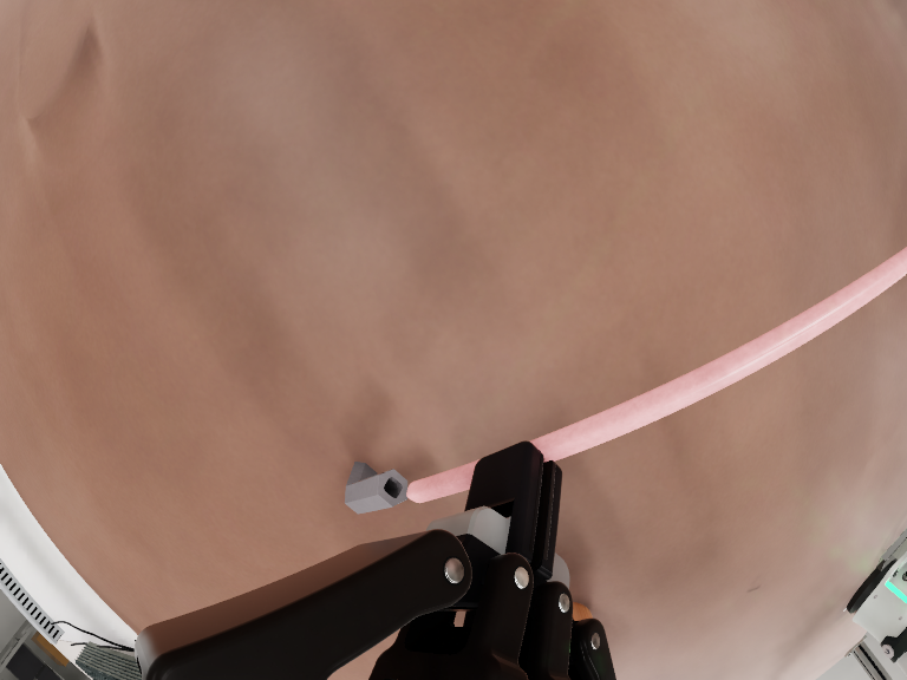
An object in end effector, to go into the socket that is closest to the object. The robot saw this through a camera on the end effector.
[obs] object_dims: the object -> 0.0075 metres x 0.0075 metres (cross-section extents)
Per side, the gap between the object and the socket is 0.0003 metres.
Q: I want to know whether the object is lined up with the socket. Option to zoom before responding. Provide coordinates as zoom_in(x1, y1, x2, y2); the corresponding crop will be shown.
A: zoom_in(350, 420, 470, 540)
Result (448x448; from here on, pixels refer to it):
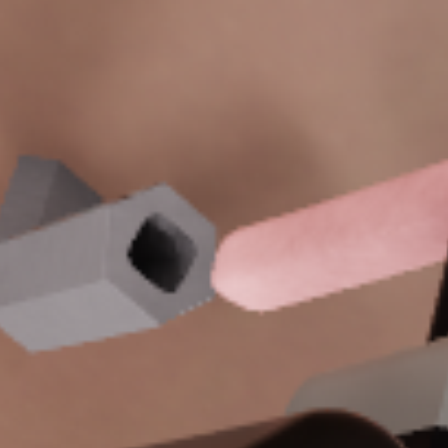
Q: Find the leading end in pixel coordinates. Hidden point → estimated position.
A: [232, 275]
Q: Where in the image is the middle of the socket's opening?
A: [162, 253]
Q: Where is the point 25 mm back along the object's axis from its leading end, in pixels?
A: [400, 225]
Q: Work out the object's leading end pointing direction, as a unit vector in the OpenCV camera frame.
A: [-0.70, 0.45, 0.55]
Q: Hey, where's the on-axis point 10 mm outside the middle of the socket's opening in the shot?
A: [209, 239]
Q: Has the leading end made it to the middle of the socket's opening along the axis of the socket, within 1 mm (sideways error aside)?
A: no
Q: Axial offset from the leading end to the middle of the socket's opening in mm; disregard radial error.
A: 18.6 mm
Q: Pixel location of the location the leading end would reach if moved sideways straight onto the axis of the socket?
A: [253, 225]
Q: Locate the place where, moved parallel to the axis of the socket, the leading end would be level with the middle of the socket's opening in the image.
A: [142, 298]
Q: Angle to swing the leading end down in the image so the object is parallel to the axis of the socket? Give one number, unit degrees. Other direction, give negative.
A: -1
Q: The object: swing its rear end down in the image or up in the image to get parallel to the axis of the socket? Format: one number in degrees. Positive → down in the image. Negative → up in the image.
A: 1
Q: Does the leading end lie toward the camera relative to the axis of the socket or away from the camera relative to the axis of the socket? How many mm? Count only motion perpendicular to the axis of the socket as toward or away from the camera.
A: toward, 4.5 mm
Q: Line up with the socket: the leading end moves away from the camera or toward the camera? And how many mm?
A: away, 4.5 mm
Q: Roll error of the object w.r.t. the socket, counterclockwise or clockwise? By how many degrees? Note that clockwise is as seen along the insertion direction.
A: counterclockwise, 10 deg
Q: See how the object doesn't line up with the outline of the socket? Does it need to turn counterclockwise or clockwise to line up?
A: clockwise
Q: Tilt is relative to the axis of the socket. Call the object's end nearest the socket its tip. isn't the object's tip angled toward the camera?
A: yes
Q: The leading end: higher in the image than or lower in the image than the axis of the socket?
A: lower
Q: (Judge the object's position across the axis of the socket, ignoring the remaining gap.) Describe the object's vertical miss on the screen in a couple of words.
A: Too far down
